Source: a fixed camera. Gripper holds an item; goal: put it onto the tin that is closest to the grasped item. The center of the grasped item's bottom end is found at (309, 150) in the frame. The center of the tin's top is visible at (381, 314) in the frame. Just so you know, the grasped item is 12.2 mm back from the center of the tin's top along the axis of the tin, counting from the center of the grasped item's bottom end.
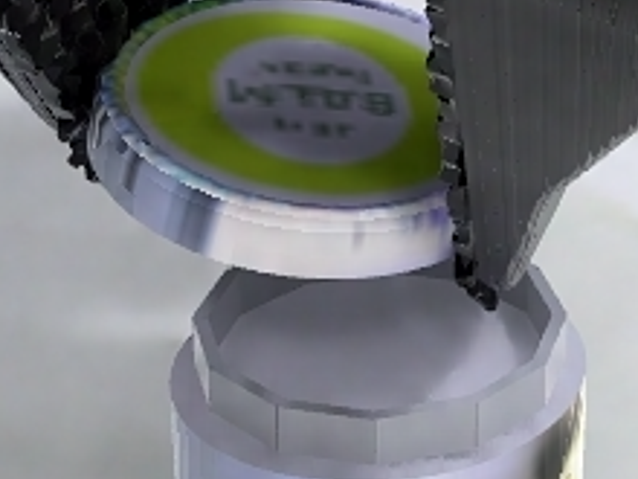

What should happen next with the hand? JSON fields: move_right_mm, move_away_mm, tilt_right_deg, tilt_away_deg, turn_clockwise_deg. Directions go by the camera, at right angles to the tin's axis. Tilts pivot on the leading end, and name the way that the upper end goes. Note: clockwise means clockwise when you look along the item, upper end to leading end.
{"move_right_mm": 6.6, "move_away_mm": -11.1, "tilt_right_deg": -9, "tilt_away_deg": 8, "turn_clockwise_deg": 0}
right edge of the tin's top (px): (565, 308)
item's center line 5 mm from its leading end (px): (316, 108)
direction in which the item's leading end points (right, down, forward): [-0.23, 0.83, 0.51]
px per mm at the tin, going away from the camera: 5.4
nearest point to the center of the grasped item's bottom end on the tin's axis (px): (380, 202)
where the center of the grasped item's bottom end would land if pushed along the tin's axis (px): (312, 259)
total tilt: 12.0°
